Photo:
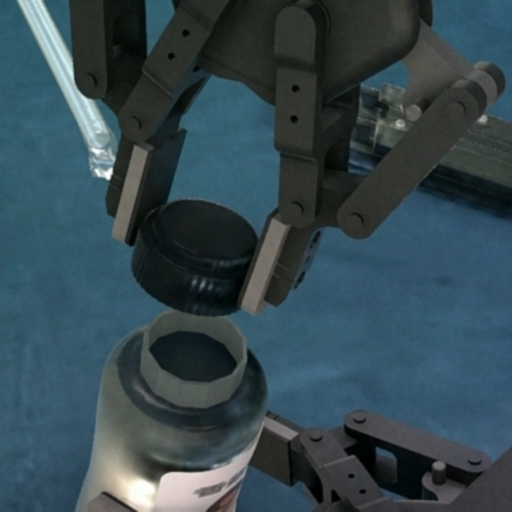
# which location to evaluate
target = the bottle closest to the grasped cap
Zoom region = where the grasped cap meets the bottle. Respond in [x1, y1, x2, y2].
[0, 210, 240, 450]
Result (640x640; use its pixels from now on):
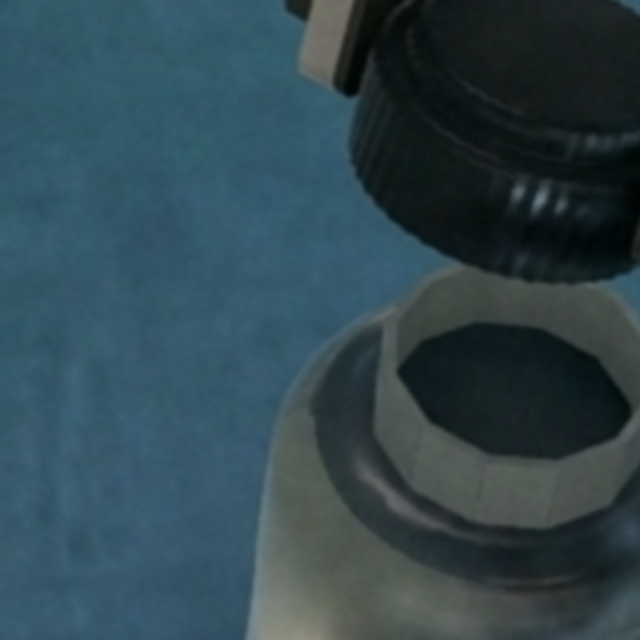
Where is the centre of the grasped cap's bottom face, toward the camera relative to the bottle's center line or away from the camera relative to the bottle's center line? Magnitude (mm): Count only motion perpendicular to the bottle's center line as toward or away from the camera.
4.1 mm away
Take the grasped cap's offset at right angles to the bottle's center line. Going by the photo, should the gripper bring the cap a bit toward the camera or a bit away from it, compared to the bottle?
A bit toward the camera, 4.1 mm.
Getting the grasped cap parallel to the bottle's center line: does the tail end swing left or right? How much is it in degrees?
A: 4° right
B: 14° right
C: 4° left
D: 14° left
C
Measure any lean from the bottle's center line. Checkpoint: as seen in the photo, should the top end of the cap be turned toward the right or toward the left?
left
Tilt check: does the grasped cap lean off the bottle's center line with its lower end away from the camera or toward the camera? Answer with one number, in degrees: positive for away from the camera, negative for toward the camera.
-11
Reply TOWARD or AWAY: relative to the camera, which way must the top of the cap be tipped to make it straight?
TOWARD
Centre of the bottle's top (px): (521, 358)
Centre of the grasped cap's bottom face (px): (512, 178)
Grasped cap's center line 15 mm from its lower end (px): (542, 80)
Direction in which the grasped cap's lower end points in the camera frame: [-0.27, 0.79, 0.55]
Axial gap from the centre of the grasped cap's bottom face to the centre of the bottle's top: 27.4 mm
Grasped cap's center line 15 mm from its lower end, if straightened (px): (530, 92)
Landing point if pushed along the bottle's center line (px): (480, 324)
